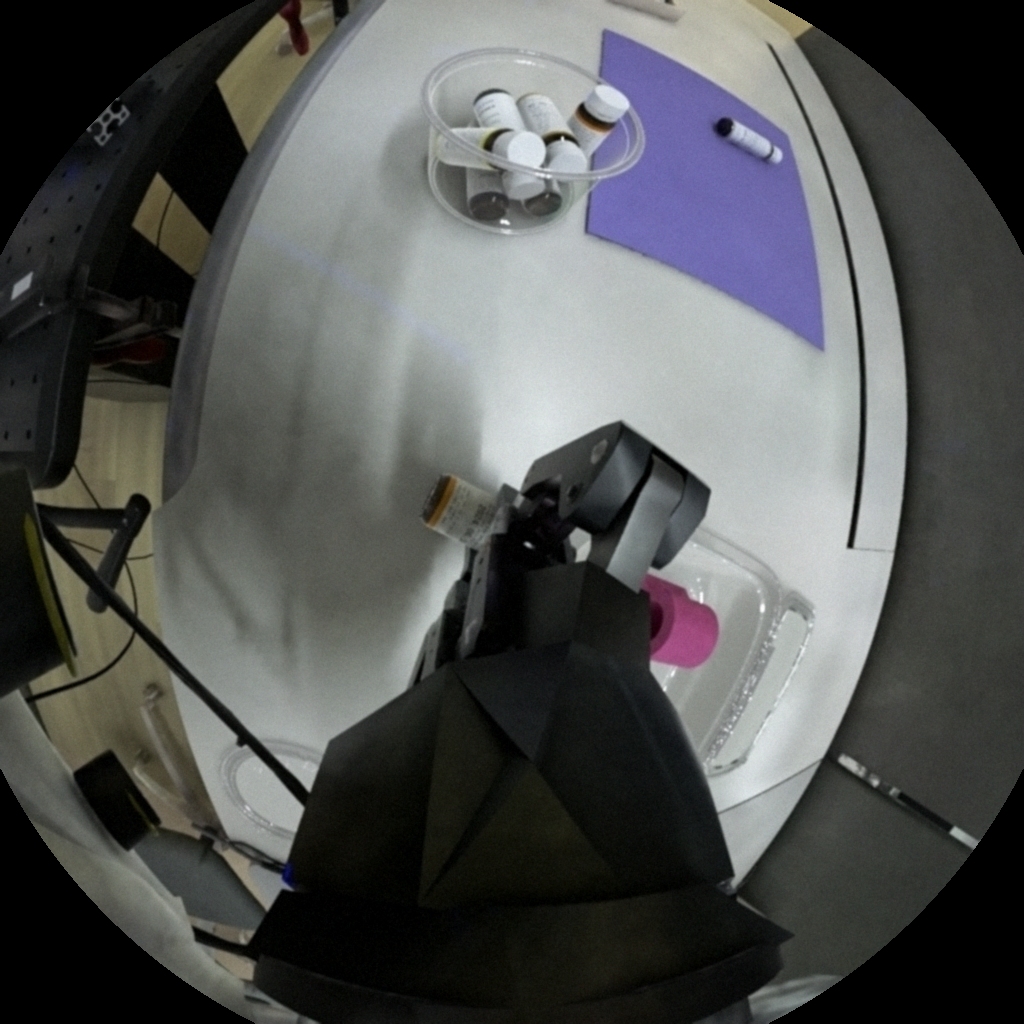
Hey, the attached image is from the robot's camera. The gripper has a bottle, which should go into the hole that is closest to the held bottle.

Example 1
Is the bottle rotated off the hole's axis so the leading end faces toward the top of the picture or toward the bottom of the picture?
Down

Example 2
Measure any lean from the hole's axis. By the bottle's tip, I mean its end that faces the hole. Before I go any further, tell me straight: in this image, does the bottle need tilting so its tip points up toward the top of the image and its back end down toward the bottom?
Yes

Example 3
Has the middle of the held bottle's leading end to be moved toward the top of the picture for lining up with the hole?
No

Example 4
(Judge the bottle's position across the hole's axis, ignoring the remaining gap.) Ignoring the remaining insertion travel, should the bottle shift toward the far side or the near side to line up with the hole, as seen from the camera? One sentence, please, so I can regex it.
It should shift toward the far side.

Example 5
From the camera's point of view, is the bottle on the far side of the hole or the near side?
The near side

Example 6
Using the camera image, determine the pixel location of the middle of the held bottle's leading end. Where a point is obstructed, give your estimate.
(565, 563)

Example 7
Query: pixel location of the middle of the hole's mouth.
(647, 621)

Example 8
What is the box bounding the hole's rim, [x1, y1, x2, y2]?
[633, 601, 663, 643]

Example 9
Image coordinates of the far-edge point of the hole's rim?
(635, 617)

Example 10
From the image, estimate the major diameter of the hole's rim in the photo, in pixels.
43

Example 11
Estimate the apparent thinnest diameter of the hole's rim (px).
27

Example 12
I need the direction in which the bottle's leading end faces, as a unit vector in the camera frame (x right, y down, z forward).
[0.85, 0.44, 0.27]

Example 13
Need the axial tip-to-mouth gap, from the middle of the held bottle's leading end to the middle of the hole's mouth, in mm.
69.4

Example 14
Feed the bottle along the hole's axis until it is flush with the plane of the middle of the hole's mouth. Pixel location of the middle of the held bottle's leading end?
(668, 601)
